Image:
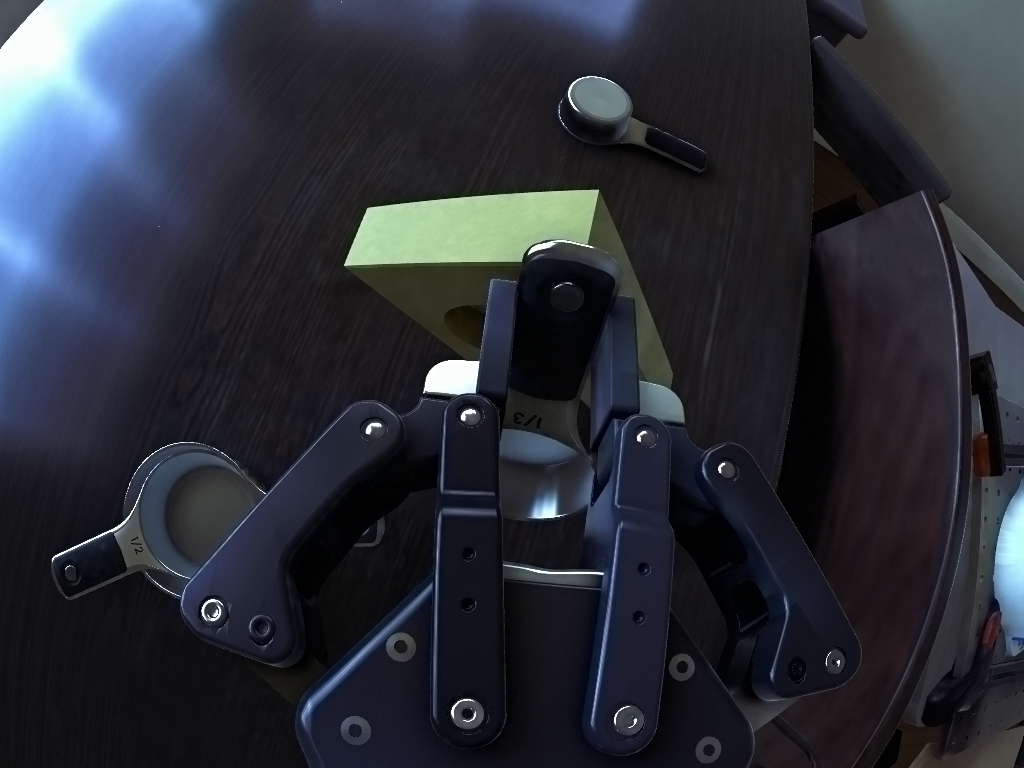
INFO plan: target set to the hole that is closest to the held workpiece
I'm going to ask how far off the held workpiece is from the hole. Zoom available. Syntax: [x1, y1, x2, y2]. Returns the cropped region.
[360, 230, 760, 630]
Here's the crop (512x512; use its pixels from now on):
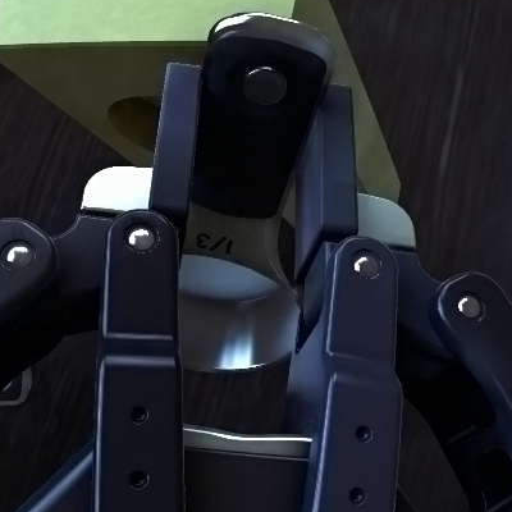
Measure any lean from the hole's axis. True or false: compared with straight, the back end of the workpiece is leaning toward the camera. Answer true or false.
true
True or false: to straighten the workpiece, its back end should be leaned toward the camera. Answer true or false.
false
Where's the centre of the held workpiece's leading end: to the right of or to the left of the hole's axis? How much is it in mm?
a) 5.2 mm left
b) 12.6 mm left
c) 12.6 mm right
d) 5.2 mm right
c
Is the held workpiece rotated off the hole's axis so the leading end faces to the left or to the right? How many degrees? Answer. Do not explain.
1° left
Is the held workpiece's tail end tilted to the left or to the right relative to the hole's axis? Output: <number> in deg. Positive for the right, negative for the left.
+1
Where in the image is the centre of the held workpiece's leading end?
x=213, y=246
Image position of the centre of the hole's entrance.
x=199, y=139
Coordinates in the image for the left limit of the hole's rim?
x=107, y=116
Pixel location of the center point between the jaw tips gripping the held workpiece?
x=251, y=106
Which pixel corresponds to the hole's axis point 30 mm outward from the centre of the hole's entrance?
x=177, y=226
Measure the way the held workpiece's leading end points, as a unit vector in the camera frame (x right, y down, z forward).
[0.17, -0.73, 0.67]
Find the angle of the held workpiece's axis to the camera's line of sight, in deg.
52
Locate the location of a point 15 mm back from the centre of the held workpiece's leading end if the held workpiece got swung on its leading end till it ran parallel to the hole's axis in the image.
x=202, y=292
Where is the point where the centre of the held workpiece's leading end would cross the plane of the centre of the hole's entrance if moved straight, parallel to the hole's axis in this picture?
x=237, y=148
